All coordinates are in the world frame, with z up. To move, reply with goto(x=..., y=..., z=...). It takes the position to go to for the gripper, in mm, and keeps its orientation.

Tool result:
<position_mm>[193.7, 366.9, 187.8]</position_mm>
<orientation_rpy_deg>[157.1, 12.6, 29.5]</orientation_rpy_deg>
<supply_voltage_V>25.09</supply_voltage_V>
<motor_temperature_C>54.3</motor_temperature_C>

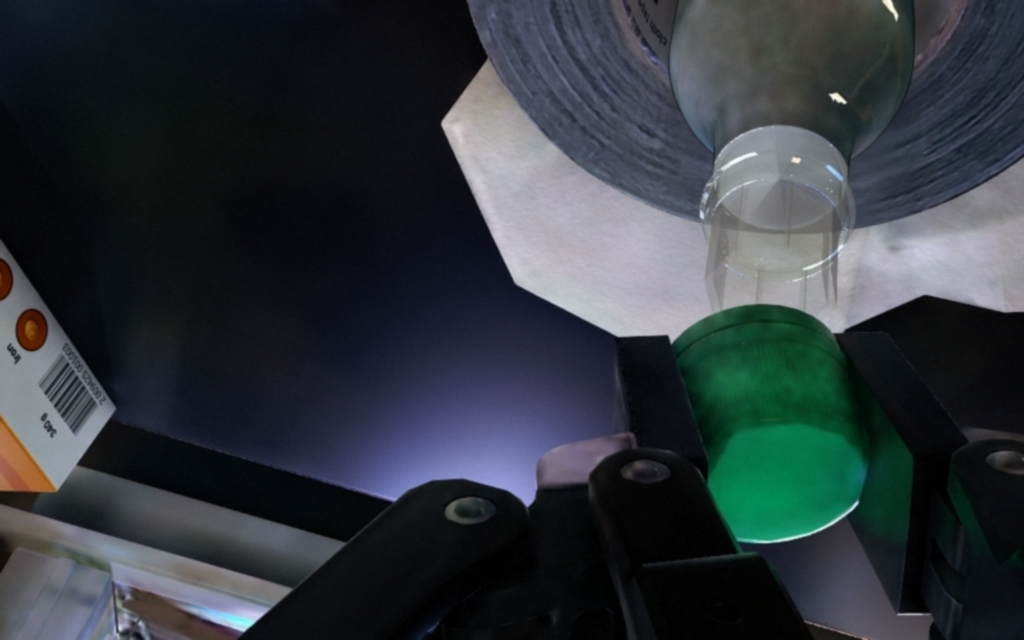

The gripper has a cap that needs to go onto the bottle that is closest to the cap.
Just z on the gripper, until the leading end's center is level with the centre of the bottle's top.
goto(x=193.7, y=366.9, z=163.2)
